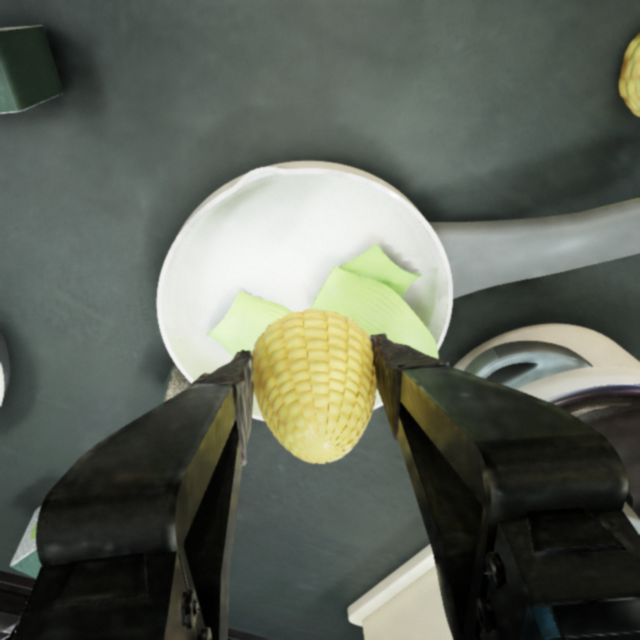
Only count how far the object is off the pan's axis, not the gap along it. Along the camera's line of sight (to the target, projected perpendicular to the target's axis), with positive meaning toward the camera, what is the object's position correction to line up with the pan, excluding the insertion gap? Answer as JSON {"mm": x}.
{"mm": -11.5}
